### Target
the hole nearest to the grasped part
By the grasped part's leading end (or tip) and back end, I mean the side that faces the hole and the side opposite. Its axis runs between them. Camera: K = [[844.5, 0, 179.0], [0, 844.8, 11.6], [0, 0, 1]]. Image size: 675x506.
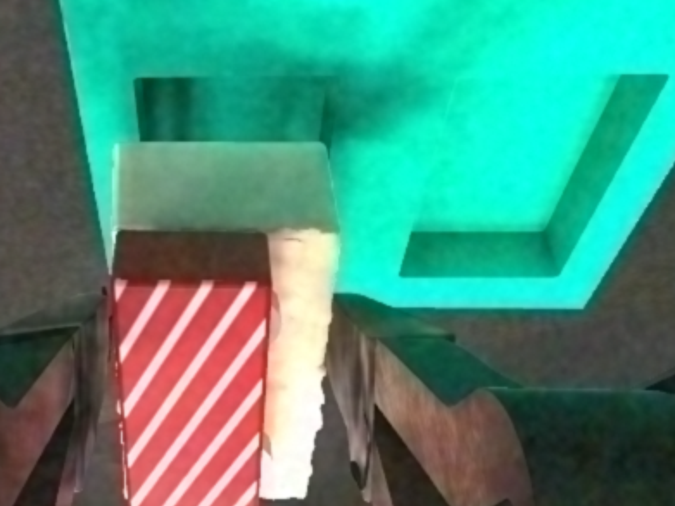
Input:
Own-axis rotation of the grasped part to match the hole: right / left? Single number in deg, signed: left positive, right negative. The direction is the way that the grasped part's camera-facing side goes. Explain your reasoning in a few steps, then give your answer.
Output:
Across its leading end, its midline runs from (122, 280) to (310, 285)
Matched to the hole, that would run from (122, 282) to (310, 282)
So it's rolled about 2° right
Answer: 2
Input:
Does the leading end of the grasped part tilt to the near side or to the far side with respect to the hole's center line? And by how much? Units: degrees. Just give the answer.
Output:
far side, 13 deg
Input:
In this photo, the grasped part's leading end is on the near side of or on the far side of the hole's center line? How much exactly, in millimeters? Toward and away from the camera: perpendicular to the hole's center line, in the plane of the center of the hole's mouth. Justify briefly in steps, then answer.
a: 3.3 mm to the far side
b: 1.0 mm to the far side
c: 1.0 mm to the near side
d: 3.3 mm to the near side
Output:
Leading end at (216, 282), hole at (234, 190)
Gap along the axis ≈ 22.9 mm
Pushed straight in, it lands at (215, 181)
Its miss has a component of 9.0 px to the near side
Scale that way ≈ 2.71 px/mm
Offset = 9.0 / 2.71 = 3.3 mm
Answer: d
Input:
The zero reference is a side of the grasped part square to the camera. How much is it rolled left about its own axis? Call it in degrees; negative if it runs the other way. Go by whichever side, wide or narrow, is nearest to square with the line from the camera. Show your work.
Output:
Across its leading end, its midline runs from (122, 280) to (310, 285)
Square to the camera, that would run from (122, 282) to (310, 282)
So it's rolled about 2° right
Answer: -2
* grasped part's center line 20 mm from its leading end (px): (217, 375)
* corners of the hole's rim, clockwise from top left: (132, 76), (341, 75), (311, 277), (154, 276)
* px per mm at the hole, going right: 4.7
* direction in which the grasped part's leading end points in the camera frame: [0.03, -0.51, 0.86]
